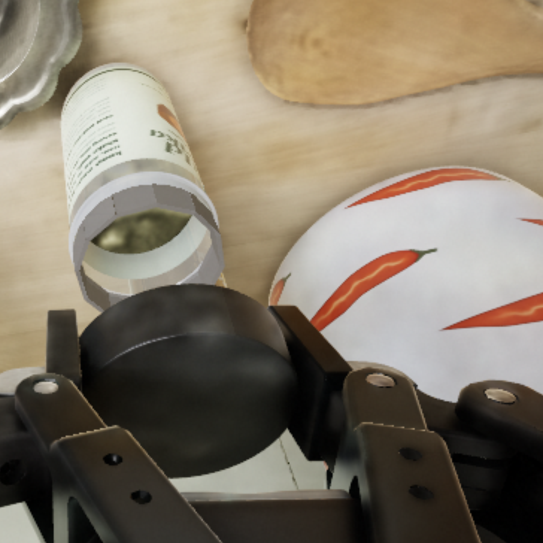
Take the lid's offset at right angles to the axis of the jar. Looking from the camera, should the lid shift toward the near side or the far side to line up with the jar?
Far side

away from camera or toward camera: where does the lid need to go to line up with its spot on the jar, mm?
away from camera, 7.6 mm
